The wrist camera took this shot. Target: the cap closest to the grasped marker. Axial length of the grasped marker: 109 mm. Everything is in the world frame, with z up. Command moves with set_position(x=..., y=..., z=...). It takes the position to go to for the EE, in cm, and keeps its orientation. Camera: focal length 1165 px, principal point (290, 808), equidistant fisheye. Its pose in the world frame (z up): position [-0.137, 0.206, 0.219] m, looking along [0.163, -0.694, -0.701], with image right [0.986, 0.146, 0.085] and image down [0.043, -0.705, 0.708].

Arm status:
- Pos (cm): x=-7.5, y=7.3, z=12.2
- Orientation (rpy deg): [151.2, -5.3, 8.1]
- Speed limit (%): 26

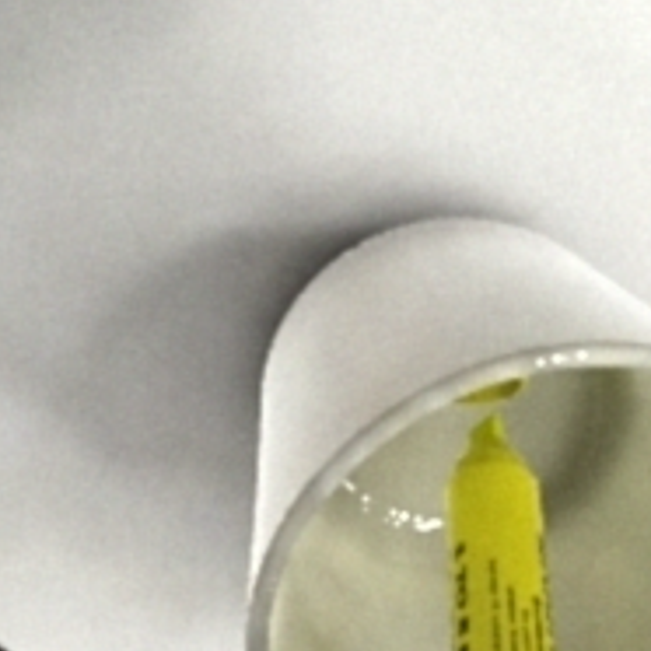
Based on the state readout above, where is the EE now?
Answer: x=-7.5, y=7.3, z=12.2
